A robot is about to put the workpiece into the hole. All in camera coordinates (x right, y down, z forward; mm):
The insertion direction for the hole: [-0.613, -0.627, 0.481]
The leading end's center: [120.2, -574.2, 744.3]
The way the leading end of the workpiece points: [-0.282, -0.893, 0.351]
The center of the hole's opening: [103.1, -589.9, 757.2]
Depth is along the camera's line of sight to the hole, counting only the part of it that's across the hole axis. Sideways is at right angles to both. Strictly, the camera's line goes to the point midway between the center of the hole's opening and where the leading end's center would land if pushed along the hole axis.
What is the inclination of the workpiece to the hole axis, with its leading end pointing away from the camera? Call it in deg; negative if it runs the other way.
+14

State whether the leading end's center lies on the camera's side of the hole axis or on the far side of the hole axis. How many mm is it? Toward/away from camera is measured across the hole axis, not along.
far side, 1 mm

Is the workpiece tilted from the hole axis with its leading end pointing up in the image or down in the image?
up

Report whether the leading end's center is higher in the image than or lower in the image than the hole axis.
higher
